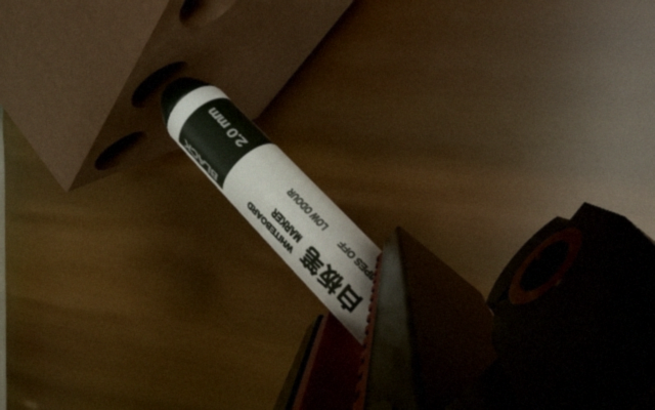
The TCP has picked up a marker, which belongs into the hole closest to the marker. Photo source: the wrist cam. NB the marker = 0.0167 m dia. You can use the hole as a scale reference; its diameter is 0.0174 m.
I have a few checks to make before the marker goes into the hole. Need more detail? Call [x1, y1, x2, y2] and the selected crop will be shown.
[40, 0, 370, 330]
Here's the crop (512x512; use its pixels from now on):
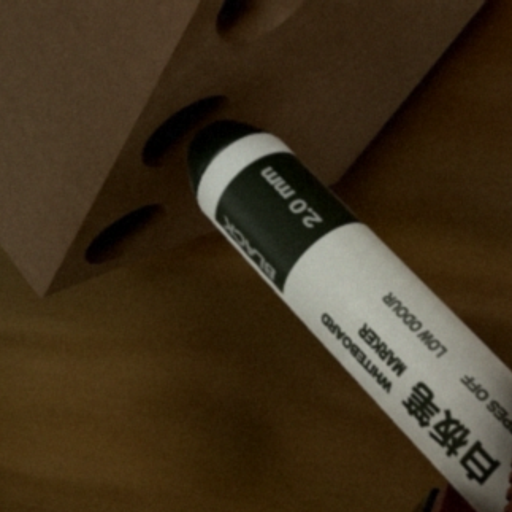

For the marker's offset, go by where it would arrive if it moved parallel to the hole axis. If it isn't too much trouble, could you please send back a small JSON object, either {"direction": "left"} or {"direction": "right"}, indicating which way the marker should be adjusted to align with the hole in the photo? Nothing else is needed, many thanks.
{"direction": "left"}

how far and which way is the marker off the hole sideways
1.8 mm right

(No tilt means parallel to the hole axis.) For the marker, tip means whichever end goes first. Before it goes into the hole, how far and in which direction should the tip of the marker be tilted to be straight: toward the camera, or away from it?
16° toward the camera
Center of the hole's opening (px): [188, 132]
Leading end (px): [212, 144]
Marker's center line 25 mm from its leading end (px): [308, 245]
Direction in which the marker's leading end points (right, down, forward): [-0.67, -0.67, 0.32]
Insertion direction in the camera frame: [-0.61, -0.79, 0.07]
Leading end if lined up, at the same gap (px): [203, 151]
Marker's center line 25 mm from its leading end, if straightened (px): [305, 267]
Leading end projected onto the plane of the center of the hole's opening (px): [198, 125]
